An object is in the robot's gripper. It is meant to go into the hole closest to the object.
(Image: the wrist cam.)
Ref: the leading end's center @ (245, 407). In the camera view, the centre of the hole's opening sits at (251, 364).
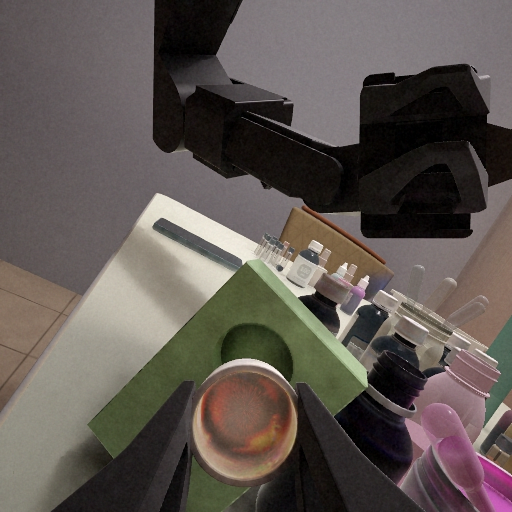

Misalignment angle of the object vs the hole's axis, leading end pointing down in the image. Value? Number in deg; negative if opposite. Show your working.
Leading end at (245, 407)
10 mm back along its center line: (245, 417)
If it were straight, that would be at (235, 422)
The difference has a component of 4.9 px up in the image
At about 3.76 px/mm, that's 4.9 / 3.76 = 1.3 mm
Its back end leans asin(1.3 / 10) = 7° that way, so its leading end points down in the image
So: 7

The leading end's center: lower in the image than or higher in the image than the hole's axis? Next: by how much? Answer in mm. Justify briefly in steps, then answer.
Leading end at (245, 407), hole at (251, 364)
Gap along the axis ≈ 33.0 mm
Pushed straight in, it lands at (269, 371)
Its miss has a component of 5.7 px down in the image
Scale that way ≈ 2.67 px/mm
Offset = 5.7 / 2.67 = 2.1 mm
So: Lower, 2.1 mm
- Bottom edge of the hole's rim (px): (251, 405)
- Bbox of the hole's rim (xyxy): [212, 322, 293, 405]
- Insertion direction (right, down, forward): [0.25, -0.03, 0.97]
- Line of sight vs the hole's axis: 22°
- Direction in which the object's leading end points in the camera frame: [-0.02, 0.10, 0.99]
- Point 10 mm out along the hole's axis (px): (244, 372)
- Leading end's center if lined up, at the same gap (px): (222, 397)
